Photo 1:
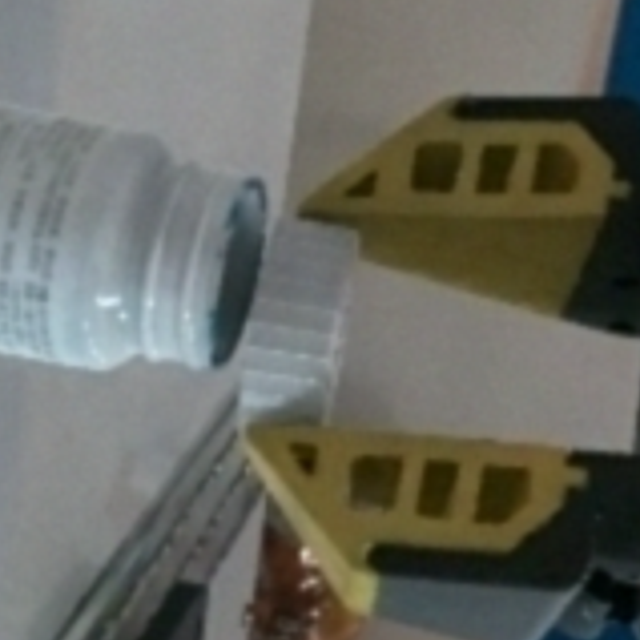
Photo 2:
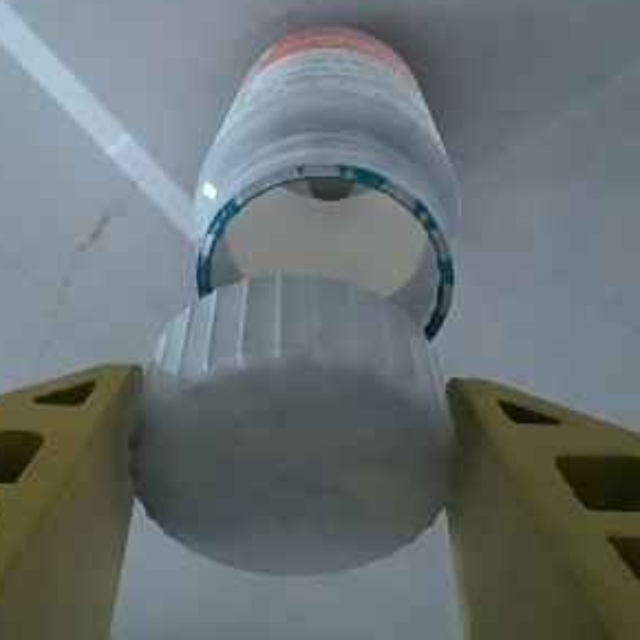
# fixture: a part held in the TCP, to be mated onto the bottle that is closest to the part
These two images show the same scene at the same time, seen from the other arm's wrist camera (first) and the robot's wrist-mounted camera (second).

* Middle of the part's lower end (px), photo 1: [259, 325]
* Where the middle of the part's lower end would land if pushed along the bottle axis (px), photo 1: [246, 322]

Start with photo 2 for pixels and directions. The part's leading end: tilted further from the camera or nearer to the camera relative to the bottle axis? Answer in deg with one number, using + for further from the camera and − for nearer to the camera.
-5

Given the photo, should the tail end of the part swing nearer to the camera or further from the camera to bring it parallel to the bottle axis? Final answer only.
Nearer
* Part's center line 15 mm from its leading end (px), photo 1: [339, 338]

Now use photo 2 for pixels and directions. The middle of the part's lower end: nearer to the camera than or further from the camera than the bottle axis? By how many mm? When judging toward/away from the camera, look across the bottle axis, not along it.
Further, 16.4 mm

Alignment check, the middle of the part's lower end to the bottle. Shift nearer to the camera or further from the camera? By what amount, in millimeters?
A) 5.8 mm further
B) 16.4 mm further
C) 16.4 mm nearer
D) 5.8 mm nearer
C
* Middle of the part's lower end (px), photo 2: [293, 391]
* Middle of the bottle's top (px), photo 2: [324, 286]
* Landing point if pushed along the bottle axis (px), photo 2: [294, 379]

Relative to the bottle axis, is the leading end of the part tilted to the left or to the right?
Left

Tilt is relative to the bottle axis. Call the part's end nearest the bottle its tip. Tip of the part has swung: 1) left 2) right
1
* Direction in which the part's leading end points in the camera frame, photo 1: [-0.97, -0.17, -0.16]
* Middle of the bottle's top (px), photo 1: [241, 273]
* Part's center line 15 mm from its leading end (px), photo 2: [293, 479]
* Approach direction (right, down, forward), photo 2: [0.07, -0.41, 0.91]
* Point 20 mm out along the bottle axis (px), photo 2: [320, 381]
